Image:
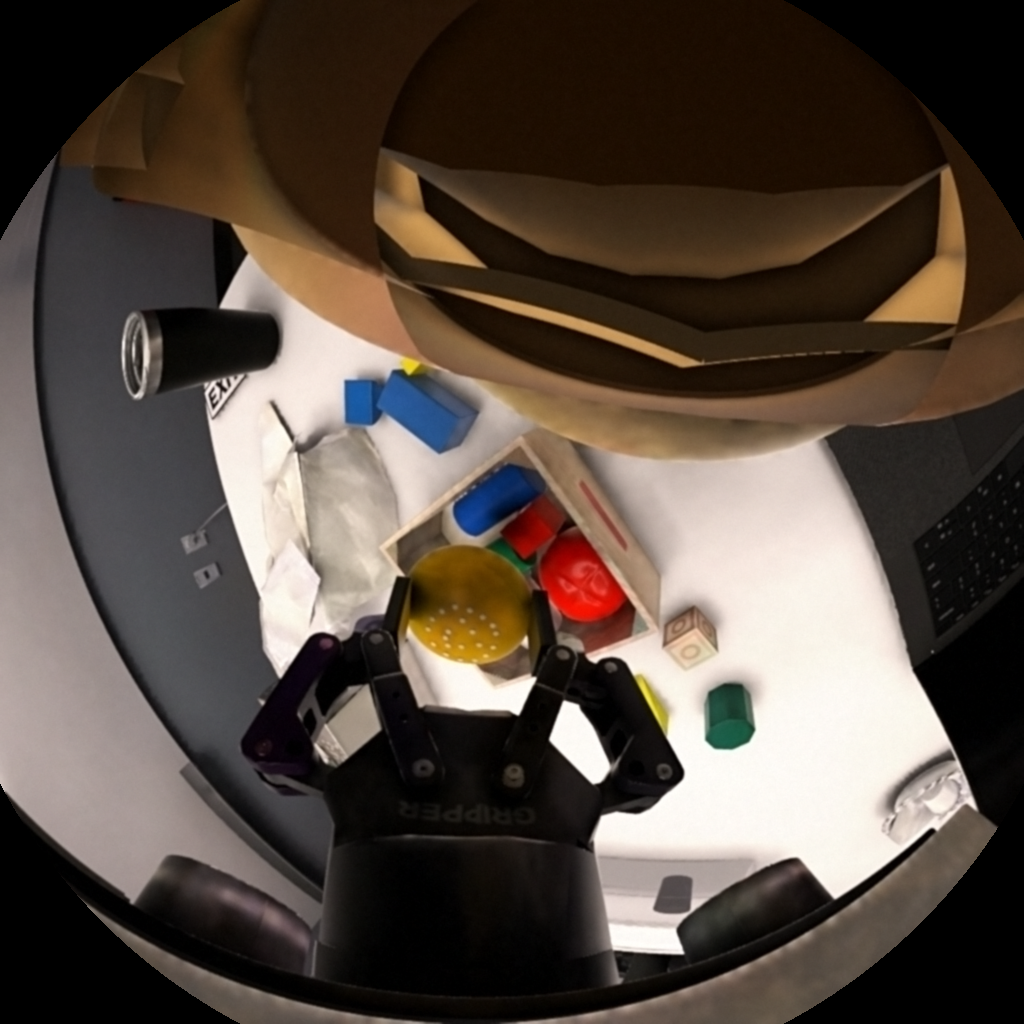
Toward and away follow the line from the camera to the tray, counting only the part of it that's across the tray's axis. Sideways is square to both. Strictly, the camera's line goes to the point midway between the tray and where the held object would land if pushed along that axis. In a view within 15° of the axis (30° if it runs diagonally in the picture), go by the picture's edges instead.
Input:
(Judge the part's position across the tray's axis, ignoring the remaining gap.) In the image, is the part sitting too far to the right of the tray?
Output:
No

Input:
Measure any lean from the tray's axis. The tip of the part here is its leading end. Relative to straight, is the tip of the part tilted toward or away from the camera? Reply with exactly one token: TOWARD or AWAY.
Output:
AWAY

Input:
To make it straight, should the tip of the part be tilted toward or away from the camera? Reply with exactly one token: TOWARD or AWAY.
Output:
TOWARD

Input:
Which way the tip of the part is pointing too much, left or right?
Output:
It points too much to the left.

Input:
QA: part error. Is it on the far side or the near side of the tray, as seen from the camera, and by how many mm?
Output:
Near side, 6.6 mm

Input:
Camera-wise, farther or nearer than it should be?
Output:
Nearer

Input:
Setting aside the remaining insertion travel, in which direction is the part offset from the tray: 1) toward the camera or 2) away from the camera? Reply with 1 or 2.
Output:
1
